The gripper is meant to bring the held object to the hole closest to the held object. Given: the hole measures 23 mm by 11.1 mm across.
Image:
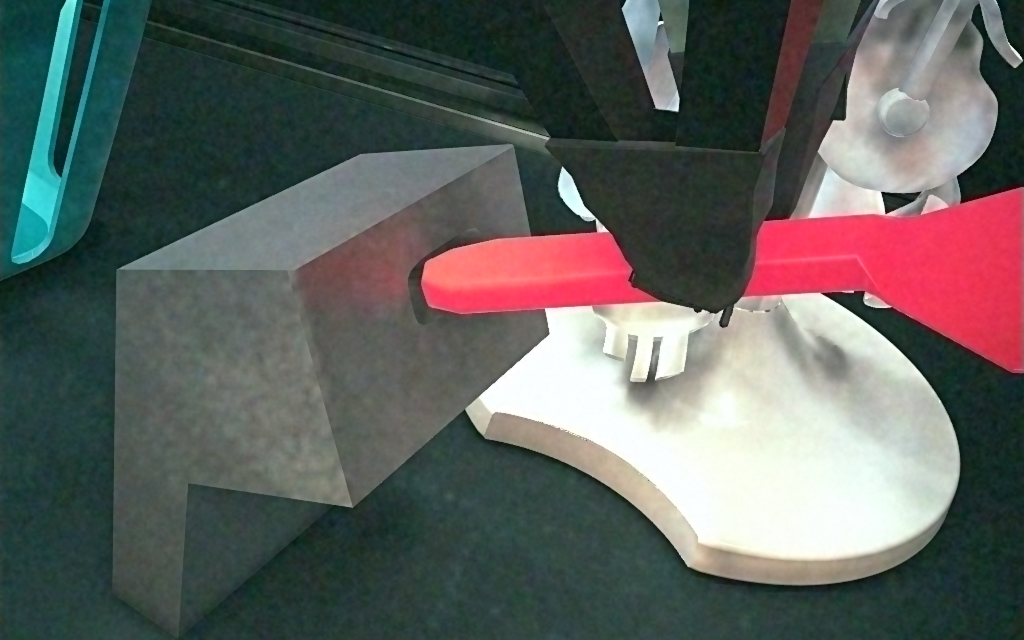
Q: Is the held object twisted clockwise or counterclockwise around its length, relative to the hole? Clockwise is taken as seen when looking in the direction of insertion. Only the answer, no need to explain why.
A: counterclockwise
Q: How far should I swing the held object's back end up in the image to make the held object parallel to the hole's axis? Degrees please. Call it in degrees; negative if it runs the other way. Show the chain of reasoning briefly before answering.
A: Leading end at (434, 276)
50 mm back along its center line: (730, 269)
If it were straight, that would be at (731, 278)
The difference has a component of 9.4 px up in the image
At about 7.31 px/mm, that's 9.4 / 7.31 = 1.3 mm
Its back end leans asin(1.3 / 50) = 1° that way, so its leading end points down in the image
Answer: -1
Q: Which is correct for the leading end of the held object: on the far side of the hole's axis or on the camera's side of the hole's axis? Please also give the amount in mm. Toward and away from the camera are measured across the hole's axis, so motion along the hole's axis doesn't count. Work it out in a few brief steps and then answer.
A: Leading end at (434, 276), hole at (450, 275)
Gap along the axis ≈ 2.2 mm
Pushed straight in, it lands at (423, 276)
Its miss has a component of 27.0 px towards the camera
Scale that way ≈ 3.53 px/mm
Offset = 27.0 / 3.53 = 7.6 mm
Answer: camera's side, 7.6 mm
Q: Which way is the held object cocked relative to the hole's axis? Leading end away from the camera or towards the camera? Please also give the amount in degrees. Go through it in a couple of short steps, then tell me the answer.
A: Leading end at (434, 276)
50 mm back along its center line: (730, 269)
If it were straight, that would be at (731, 278)
The difference has a component of 1.0 px towards the camera
At about 2.6 px/mm, that's 1.0 / 2.6 = 0.4 mm
Its back end leans asin(0.4 / 50) = 0° that way
Answer: 0°
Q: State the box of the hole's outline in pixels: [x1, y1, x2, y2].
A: [408, 228, 487, 325]
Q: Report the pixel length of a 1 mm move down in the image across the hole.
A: 6.0
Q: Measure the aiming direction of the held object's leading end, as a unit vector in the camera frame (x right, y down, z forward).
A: [-0.85, 0.00, 0.53]
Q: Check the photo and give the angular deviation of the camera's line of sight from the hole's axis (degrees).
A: 55°
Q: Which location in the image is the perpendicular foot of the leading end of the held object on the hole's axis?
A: (460, 275)
